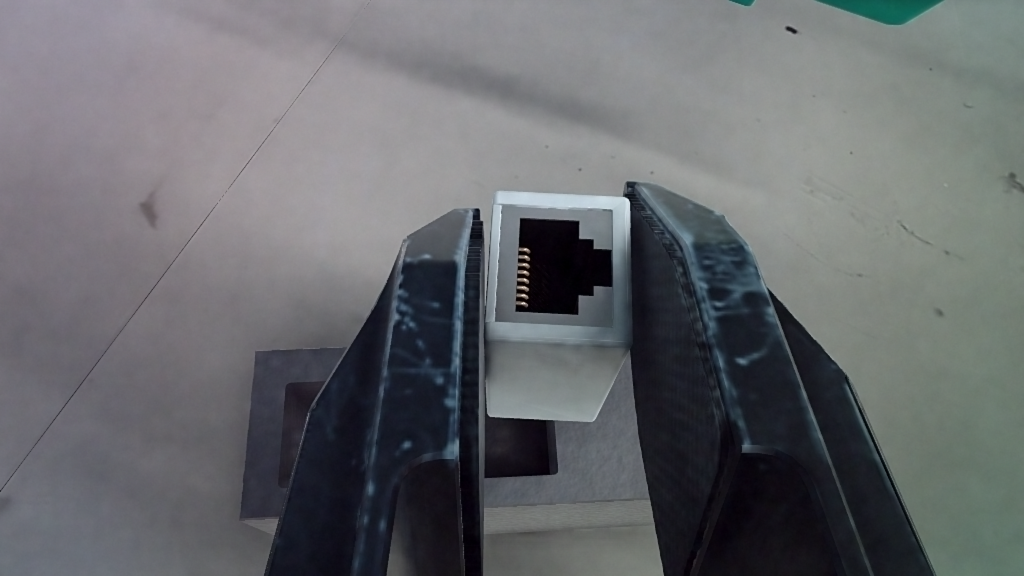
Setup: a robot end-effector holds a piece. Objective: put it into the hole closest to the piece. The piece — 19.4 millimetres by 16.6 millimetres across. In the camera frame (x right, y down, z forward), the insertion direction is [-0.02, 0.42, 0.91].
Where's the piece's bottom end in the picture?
(542, 360)
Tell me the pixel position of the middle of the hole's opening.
(509, 423)
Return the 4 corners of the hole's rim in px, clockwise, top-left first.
(462, 375), (550, 371), (558, 474), (464, 479)
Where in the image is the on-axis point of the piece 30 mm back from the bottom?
(557, 281)
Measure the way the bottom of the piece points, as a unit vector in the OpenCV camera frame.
[-0.02, 0.41, 0.91]
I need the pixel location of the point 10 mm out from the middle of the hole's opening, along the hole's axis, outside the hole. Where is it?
(509, 410)
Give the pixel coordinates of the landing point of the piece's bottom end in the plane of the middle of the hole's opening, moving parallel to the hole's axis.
(533, 415)
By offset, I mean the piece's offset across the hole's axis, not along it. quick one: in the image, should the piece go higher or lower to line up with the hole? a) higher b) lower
b
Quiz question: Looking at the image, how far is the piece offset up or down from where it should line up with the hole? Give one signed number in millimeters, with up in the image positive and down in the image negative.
+2 mm
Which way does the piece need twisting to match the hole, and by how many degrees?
Counterclockwise, 6°
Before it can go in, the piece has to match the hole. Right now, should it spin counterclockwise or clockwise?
counterclockwise
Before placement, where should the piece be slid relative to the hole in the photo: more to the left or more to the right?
It should be slid more to the left.
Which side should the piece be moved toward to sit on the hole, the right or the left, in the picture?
left
